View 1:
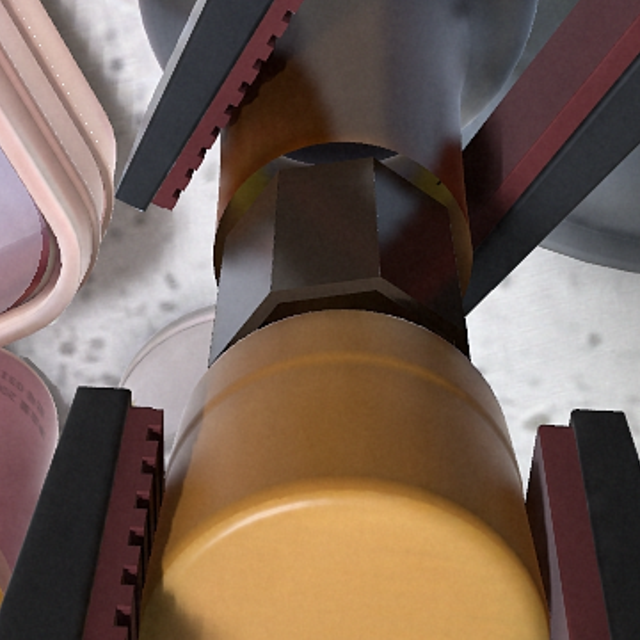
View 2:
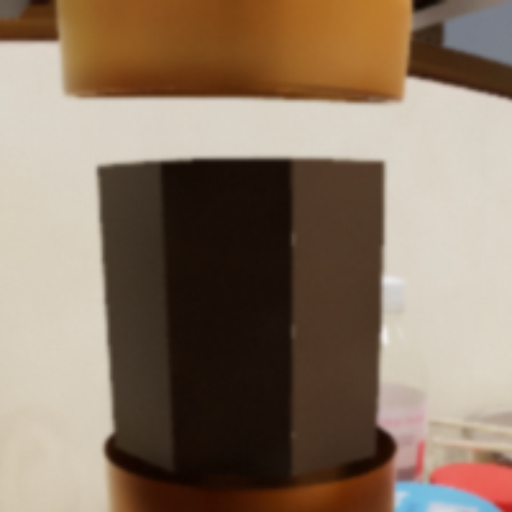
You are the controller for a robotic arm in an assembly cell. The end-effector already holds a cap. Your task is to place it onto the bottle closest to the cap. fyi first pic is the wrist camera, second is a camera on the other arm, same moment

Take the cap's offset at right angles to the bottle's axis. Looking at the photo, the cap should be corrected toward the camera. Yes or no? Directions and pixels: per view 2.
Yes
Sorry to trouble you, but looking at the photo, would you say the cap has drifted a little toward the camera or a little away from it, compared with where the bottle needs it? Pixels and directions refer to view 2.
away
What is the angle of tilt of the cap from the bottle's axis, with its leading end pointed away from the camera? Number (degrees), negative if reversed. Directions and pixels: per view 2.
3.7
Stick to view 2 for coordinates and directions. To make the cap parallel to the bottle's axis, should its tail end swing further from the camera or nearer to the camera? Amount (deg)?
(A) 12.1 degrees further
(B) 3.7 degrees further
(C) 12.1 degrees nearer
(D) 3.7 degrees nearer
B
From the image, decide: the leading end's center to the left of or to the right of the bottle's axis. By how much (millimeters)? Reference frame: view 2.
Left, 1 mm
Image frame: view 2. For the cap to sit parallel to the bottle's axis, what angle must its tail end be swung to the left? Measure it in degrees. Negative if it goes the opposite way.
2.3
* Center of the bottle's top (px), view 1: (344, 397)
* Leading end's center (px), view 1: (342, 457)
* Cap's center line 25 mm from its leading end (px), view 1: (343, 614)
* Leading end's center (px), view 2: (233, 94)
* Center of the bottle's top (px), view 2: (245, 158)
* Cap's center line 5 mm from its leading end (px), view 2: (234, 47)
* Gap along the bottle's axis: 7 mm
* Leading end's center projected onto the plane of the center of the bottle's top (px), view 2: (234, 159)
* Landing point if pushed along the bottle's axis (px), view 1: (342, 418)
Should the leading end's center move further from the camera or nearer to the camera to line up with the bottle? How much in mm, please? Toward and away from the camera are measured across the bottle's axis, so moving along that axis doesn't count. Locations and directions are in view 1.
Nearer, 3 mm
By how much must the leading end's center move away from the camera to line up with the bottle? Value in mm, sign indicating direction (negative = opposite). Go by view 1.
-3
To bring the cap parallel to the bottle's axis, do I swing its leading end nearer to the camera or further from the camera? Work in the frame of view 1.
Nearer
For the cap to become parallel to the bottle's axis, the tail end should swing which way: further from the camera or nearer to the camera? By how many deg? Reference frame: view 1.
Further, 4.3 degrees
